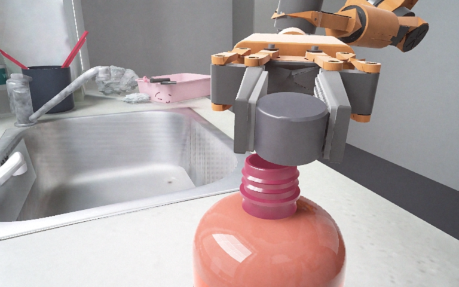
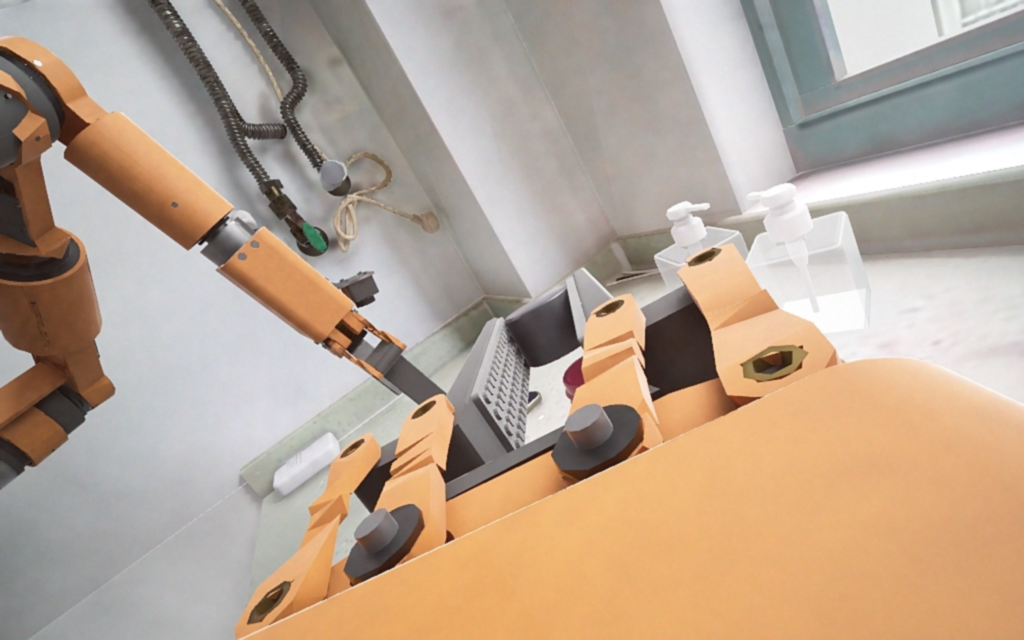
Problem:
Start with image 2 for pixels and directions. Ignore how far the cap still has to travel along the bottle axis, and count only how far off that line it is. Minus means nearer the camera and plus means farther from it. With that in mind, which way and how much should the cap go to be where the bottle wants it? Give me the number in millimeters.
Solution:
-6.8 mm

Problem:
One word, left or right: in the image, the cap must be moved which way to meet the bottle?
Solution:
right

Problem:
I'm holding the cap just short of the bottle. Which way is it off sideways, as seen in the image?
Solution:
Left.

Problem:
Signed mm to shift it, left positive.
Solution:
-5.6 mm

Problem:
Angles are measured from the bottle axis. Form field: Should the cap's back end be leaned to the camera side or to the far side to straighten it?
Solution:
The back end should be leaned 11° to the camera side.
